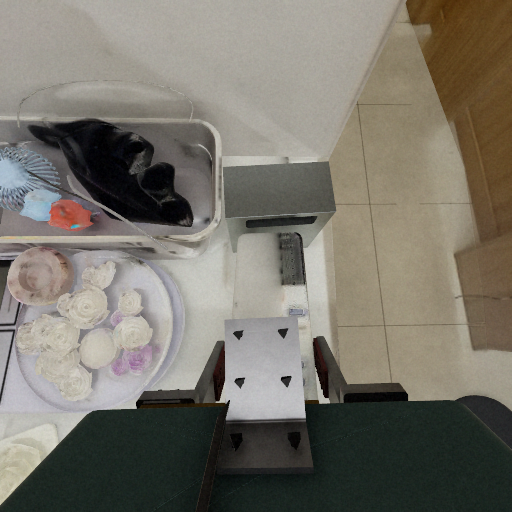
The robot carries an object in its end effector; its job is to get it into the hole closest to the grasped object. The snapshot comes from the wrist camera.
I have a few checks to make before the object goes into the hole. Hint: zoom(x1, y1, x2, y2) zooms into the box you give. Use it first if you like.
zoom(210, 200, 350, 340)
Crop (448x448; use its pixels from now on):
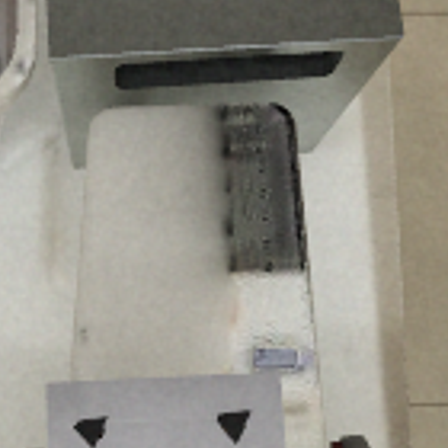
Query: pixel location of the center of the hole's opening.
[227, 70]
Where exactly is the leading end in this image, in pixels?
[191, 118]
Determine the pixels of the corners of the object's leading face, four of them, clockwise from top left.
[99, 103], [282, 96], [279, 132], [106, 138]
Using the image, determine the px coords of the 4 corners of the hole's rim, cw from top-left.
[114, 64], [347, 50], [330, 76], [114, 90]
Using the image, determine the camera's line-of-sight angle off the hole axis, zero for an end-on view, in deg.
70
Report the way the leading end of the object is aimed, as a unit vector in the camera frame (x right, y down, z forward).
[0.01, -0.85, 0.53]
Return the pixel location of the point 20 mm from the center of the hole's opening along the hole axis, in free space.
[235, 148]
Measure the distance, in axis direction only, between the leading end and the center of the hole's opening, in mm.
5.2
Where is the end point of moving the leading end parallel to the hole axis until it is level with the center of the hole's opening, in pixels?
[189, 100]
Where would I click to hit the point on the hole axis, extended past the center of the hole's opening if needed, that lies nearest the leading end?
[229, 90]
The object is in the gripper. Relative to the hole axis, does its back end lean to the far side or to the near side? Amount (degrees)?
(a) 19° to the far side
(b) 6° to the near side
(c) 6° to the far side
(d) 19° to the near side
d
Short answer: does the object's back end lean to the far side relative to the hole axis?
No
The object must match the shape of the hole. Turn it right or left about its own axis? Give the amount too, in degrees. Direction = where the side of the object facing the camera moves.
6° right
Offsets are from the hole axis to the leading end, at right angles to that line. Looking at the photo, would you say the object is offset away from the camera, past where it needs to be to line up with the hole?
Yes
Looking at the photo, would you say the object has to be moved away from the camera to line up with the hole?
No
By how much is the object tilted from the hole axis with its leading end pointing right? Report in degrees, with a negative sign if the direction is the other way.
3
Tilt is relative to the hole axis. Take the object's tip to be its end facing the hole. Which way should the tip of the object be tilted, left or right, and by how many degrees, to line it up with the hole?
Left, 3 degrees
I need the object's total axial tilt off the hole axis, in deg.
19
